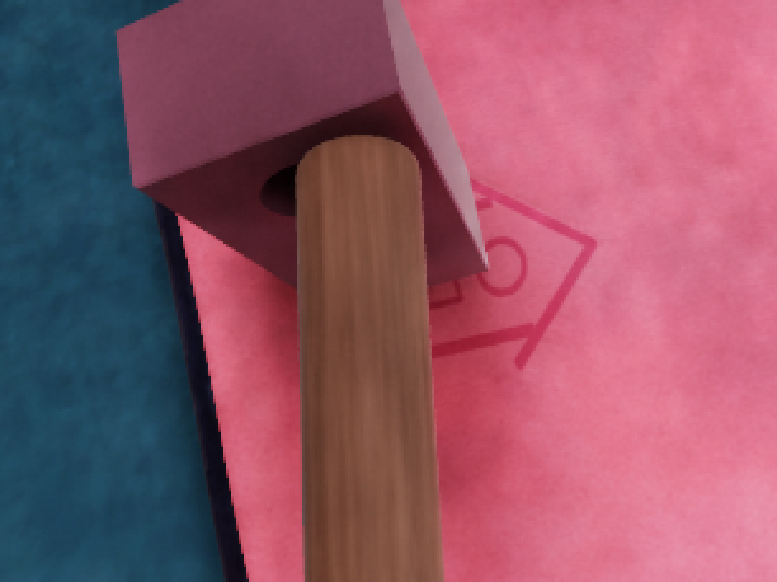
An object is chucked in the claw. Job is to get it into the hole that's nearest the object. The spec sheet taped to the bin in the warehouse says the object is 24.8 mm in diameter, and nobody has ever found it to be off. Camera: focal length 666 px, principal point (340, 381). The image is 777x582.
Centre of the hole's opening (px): (317, 190)
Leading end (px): (357, 163)
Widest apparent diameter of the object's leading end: 119 px
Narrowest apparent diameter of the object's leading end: 62 px
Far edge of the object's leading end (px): (360, 192)
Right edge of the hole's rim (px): (376, 179)
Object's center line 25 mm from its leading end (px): (361, 281)
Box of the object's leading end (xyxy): [298, 129, 416, 192]
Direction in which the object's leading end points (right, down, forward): [-0.03, -0.98, 0.20]
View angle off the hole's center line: 63°
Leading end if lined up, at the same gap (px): (319, 199)
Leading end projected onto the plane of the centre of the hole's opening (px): (355, 153)
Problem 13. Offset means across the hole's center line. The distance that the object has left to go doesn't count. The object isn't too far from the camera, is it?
No, it isn't.
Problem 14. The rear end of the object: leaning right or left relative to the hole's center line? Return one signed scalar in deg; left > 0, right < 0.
7
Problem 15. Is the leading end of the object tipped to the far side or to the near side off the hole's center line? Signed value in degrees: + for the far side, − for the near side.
1
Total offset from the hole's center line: 15 mm
